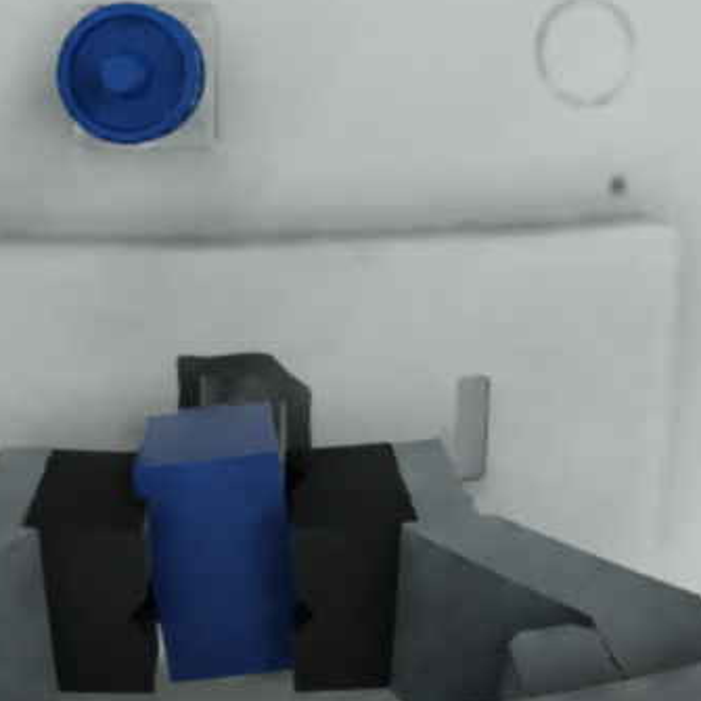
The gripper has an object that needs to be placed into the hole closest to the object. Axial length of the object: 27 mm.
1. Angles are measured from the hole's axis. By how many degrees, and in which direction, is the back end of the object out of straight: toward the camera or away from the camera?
5°, toward the camera
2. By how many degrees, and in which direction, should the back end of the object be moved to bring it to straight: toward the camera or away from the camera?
5°, away from the camera
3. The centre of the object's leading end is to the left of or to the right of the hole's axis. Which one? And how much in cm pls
Left, 0.25 cm
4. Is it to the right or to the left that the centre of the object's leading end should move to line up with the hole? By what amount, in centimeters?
Right, 0.25 cm
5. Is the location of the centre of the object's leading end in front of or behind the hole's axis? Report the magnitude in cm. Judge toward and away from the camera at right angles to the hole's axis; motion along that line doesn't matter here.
In front, 0.02 cm
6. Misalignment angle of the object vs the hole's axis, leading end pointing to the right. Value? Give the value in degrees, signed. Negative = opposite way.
0
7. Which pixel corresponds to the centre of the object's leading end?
(223, 475)
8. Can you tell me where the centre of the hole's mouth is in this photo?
(244, 448)
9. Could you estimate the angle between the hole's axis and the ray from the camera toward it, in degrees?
22 degrees
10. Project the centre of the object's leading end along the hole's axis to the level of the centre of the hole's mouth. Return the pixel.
(223, 447)
